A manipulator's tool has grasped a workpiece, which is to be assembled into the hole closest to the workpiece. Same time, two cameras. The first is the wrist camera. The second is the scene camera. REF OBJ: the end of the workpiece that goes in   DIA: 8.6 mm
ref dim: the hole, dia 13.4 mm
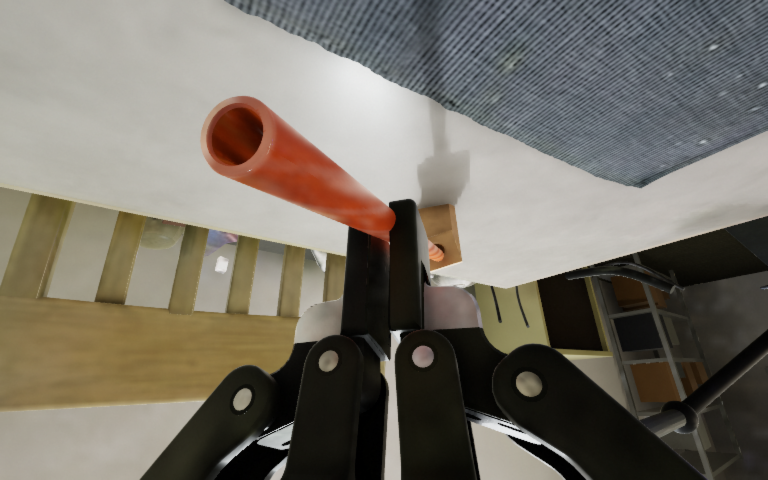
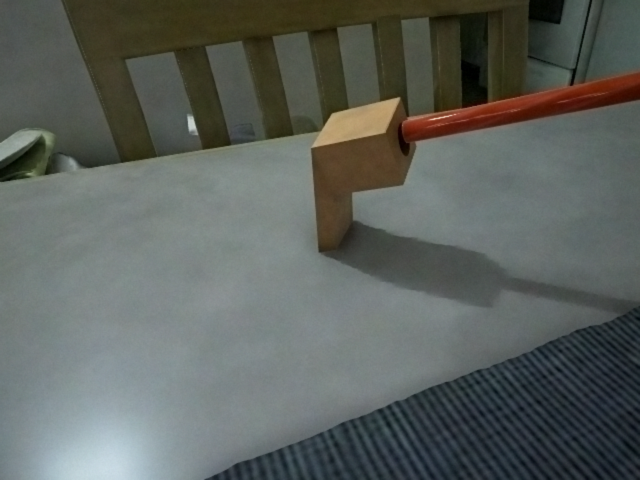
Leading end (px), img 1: x=437, y=255
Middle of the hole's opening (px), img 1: x=435, y=251
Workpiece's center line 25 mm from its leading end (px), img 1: x=434, y=253
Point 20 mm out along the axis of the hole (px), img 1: x=432, y=249
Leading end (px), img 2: x=405, y=132
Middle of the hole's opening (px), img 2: x=404, y=139
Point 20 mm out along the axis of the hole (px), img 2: x=454, y=129
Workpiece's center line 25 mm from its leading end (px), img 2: x=470, y=119
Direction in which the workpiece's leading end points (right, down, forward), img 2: [-0.88, 0.08, 0.47]
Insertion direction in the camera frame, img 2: [-0.87, 0.08, 0.50]
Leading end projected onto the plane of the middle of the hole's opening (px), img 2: x=400, y=133
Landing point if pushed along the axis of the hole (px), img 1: x=437, y=255
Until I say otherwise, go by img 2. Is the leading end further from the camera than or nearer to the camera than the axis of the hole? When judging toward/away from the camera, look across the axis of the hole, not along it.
Nearer
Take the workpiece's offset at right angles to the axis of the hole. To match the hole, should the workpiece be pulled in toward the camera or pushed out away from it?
Pushed out
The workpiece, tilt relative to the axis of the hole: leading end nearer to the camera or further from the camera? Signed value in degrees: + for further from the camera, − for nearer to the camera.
-1
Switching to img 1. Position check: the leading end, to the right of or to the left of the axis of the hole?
Right
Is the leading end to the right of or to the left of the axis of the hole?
Right
